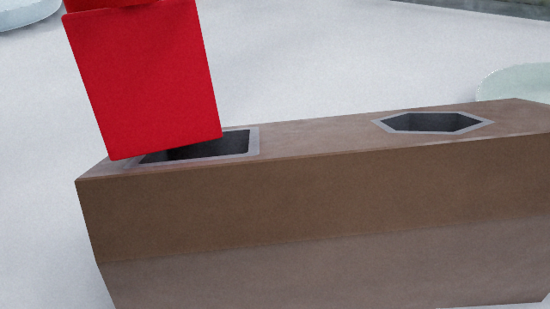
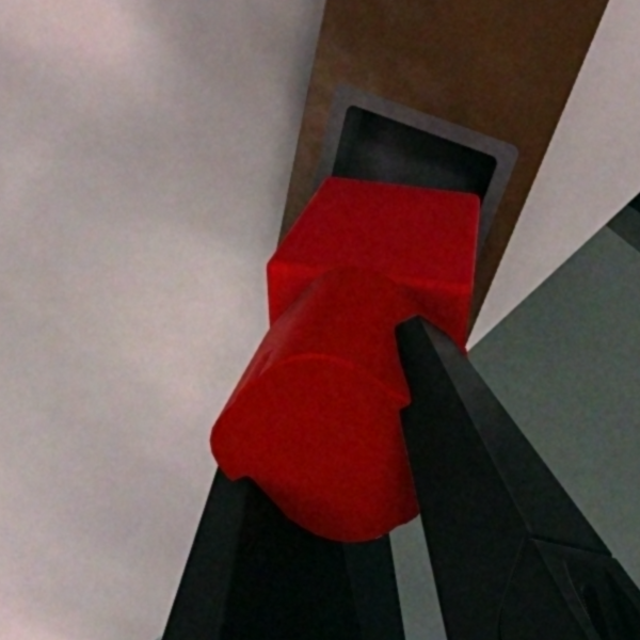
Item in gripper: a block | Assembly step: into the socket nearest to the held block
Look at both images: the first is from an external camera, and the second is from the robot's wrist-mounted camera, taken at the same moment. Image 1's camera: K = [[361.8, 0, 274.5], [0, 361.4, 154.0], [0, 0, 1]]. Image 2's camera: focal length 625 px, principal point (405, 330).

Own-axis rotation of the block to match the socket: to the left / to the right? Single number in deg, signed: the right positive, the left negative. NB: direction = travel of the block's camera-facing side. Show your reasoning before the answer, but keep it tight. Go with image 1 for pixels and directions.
Across its leading end, its midline runs from (117, 143) to (217, 122)
Matched to the socket, that would run from (119, 139) to (217, 125)
So it's rolled about 12° to the right
Final answer: -12
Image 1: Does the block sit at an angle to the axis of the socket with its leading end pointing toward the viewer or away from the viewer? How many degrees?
Away, 6°
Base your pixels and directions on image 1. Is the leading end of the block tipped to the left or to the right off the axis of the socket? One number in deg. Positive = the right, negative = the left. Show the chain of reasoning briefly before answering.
Leading end at (168, 132)
30 mm back along its center line: (141, 32)
If it were straight, that would be at (150, 31)
The difference has a component of 8.0 px to the left
At about 3.7 px/mm, that's 8.0 / 3.7 = 2.2 mm
Its rear end leans asin(2.2 / 30) = 4° that way, so its leading end points to the right
Final answer: 4
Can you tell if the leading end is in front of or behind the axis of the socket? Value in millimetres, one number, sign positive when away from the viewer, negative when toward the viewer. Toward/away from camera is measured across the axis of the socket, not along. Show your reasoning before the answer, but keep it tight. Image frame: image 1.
Image 1: leading end at (168, 132), socket at (200, 144)
Image 2: leading end at (396, 255), socket at (400, 204)
Let g be the gap along the axis, d the offset away from image 1's camera, and s the offset to the right in image 1
s ≈ -9.2 mm
In image 1 it looks 5.0 mm out along the axis: 0.97 g + 0.24 d + 0.01 s = 5.0
In image 2 it looks 5.8 mm across the axis (right is positive): -0.84 d - 0.55 s = 5.8
Solving: g = 5.5 mm, d = -0.9 mm
Final answer: -0.9
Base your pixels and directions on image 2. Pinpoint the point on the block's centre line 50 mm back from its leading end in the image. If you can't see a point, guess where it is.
(345, 414)
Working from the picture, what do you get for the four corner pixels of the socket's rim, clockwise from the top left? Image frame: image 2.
(348, 103), (499, 158), (447, 294), (315, 244)
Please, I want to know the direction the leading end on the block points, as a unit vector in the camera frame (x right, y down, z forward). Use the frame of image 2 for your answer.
[0.13, -0.55, 0.83]
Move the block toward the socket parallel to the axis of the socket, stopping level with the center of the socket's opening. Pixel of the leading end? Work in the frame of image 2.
(402, 246)
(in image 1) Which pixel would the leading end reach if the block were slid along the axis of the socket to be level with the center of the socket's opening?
(171, 149)
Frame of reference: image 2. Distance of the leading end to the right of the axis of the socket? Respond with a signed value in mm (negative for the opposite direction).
0.4
